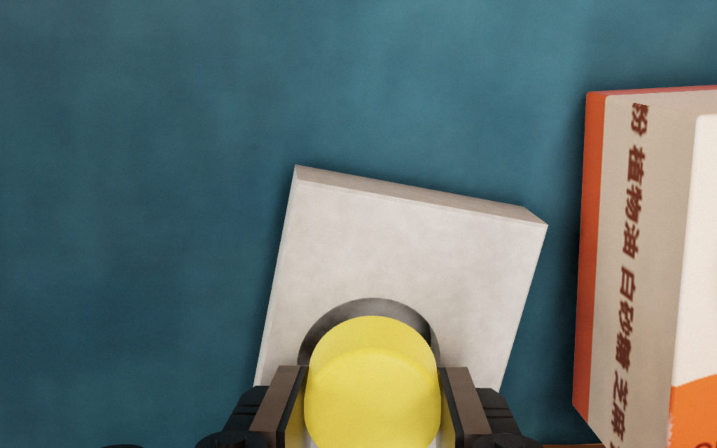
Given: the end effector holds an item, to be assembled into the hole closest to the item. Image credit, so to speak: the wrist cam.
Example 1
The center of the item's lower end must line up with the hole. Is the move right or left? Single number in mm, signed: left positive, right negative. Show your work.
Leading end at [372, 374], hole at [369, 364]
Gap along the axis ≈ 3.4 mm
Pushed straight in, it lands at [370, 367]
Its miss has a component of 0.6 px right
Scale that way ≈ 4.06 px/mm
Offset = 0.6 / 4.06 = 0.1 mm
So: +0.1
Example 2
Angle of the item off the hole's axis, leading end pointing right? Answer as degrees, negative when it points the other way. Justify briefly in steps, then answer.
Leading end at [372, 374]
10 mm back along its center line: [372, 396]
If it were straight, that would be at [378, 395]
The difference has a component of 6.0 px left
At about 4.4 px/mm, that's 6.0 / 4.4 = 1.4 mm
Its tail end leans asin(1.4 / 10) = 8° that way, so its leading end points right
So: +8
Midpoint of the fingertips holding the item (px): [373, 417]
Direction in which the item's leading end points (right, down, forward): [0.02, -0.29, 0.96]
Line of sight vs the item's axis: 29°
